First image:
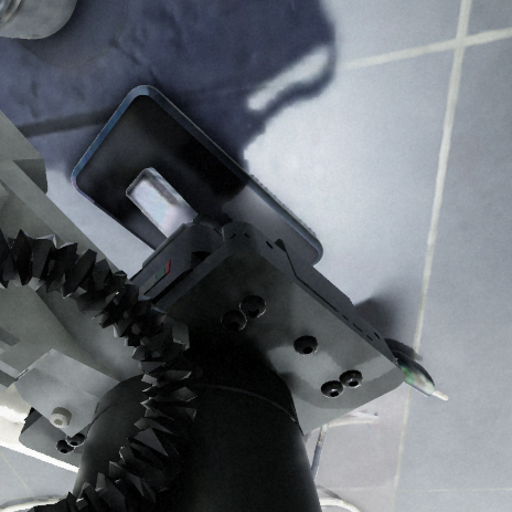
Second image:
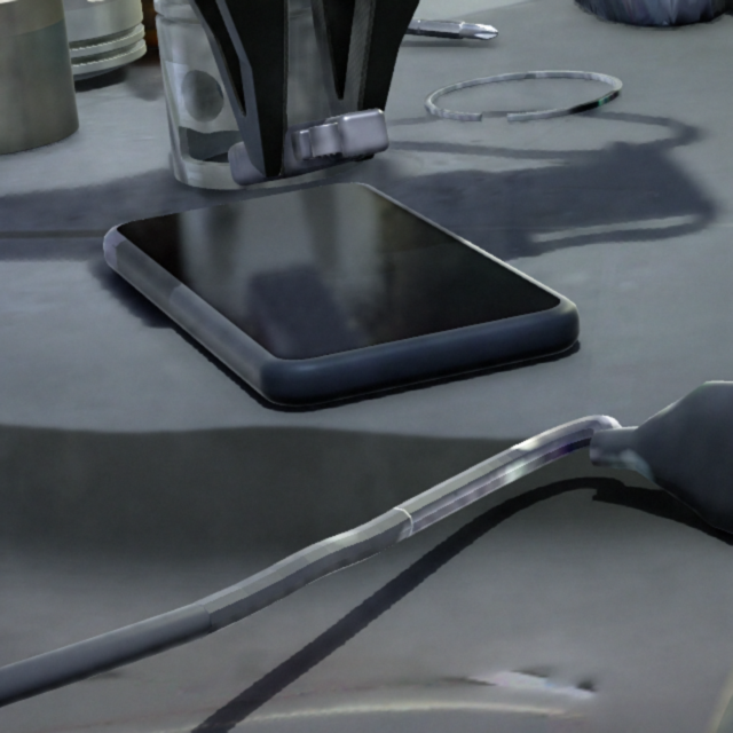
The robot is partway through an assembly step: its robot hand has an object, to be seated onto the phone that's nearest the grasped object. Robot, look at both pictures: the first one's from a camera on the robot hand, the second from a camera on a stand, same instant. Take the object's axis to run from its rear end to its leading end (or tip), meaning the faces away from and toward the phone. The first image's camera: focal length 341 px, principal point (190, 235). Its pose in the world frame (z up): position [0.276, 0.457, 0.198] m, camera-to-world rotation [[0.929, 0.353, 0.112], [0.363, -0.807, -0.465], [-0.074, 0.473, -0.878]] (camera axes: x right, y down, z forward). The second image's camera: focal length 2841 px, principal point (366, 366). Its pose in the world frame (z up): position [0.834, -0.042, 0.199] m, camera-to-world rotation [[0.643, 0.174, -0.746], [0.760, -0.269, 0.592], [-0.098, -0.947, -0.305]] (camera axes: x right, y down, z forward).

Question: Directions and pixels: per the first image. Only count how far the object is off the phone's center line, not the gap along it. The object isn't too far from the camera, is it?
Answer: No, it isn't.
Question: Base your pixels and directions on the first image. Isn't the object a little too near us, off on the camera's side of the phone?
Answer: Yes
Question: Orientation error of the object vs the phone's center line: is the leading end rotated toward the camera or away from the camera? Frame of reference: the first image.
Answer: away
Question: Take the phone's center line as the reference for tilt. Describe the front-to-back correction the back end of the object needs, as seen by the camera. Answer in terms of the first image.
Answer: Leaning away from the camera
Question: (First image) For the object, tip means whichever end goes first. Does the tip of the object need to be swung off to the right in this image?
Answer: No.
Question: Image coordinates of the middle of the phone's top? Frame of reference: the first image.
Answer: (200, 220)
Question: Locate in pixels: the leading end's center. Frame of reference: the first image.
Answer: (191, 229)
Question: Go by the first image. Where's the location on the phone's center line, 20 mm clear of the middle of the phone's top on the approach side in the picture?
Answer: (198, 235)
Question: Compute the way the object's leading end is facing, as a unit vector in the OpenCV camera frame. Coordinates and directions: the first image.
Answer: [0.27, -0.29, 0.92]
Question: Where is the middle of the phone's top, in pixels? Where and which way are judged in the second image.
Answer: (322, 261)
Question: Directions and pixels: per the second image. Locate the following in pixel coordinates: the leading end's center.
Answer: (309, 170)
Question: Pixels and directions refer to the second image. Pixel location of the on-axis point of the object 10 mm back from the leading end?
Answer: (301, 130)
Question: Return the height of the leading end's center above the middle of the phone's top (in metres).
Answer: 0.022
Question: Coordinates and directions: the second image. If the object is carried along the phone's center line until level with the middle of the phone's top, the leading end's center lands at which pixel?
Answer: (318, 255)
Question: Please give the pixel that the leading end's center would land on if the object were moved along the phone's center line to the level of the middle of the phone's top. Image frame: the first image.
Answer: (194, 212)
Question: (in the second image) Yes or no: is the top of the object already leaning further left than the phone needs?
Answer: yes
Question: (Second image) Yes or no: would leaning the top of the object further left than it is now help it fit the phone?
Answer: no
